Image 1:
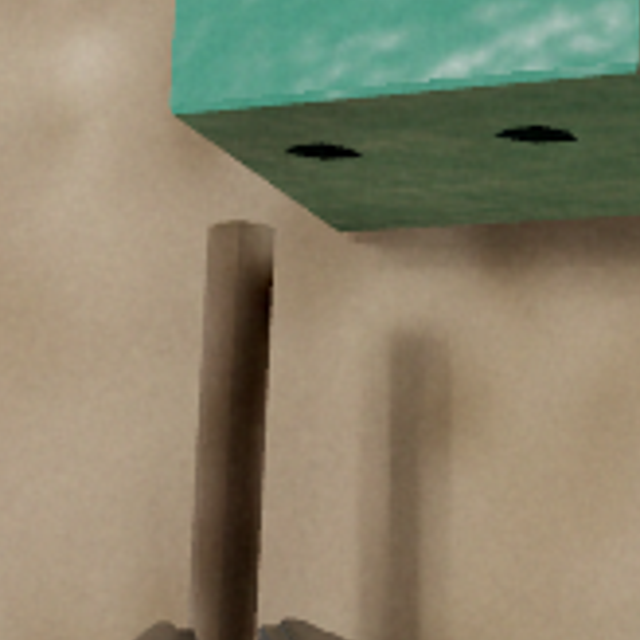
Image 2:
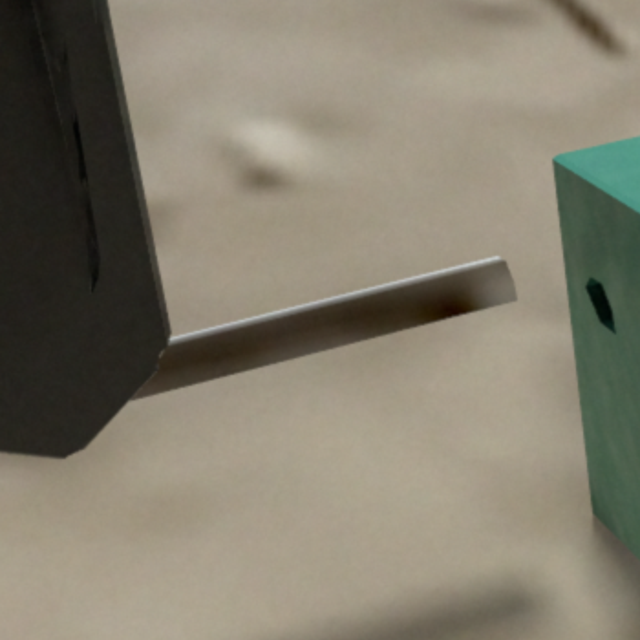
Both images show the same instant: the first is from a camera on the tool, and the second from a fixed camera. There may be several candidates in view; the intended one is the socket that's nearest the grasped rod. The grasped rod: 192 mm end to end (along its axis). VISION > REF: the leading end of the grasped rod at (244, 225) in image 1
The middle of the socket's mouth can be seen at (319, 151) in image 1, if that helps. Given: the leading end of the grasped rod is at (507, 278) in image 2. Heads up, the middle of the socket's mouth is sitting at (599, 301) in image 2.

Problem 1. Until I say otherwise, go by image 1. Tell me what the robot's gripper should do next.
Move the grasped rod 5 mm to the right. Then push it straight in.
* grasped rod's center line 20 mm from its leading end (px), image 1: (228, 510)
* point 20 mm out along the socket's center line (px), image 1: (306, 434)
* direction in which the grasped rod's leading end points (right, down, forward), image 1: [0.05, -0.99, 0.10]
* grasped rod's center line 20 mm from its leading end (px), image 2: (256, 341)
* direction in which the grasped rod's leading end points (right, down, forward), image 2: [0.93, -0.20, 0.30]
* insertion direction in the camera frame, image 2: [0.93, -0.20, 0.31]
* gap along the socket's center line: 6 mm
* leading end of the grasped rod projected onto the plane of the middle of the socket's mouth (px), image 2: (572, 262)
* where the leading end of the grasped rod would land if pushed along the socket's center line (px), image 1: (248, 149)
